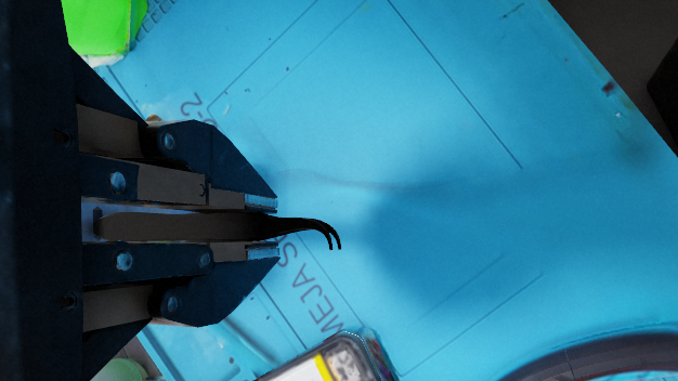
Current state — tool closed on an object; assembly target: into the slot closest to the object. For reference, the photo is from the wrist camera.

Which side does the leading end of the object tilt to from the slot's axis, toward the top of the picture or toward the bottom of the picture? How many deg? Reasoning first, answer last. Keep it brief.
Leading end at (96, 228)
50 mm back along its center line: (201, 227)
If it were straight, that would be at (208, 228)
The difference has a component of 0.9 px toward the top of the picture
At about 2.75 px/mm, that's 0.9 / 2.75 = 0.3 mm
Its tail end leans asin(0.3 / 50) = 0° that way
So: 0°
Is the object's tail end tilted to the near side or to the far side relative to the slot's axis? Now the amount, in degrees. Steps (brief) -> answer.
If it were straight, the object would be seen about 40° from end-on
It's seen about 36° from end-on
Its tail end leans 40 - 36 = 4° to the near side, so its leading end points to the far side
So: near side, 4°
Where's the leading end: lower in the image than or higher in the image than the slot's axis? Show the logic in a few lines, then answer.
Leading end at (96, 228), slot at (98, 223)
Gap along the axis ≈ 1.1 mm
Pushed straight in, it lands at (94, 228)
Its miss has a component of 4.5 px toward the bottom of the picture
Scale that way ≈ 2.56 px/mm
Offset = 4.5 / 2.56 = 1.8 mm
So: lower
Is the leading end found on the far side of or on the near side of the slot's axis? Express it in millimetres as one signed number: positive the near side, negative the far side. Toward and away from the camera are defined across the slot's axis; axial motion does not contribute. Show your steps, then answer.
Leading end at (96, 228), slot at (98, 223)
Gap along the axis ≈ 1.1 mm
Pushed straight in, it lands at (94, 228)
Its miss has a component of 4.3 px to the near side
Scale that way ≈ 2.54 px/mm
Offset = 4.3 / 2.54 = 1.7 mm
So: 1.7
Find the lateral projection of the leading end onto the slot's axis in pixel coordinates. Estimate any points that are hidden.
(100, 223)
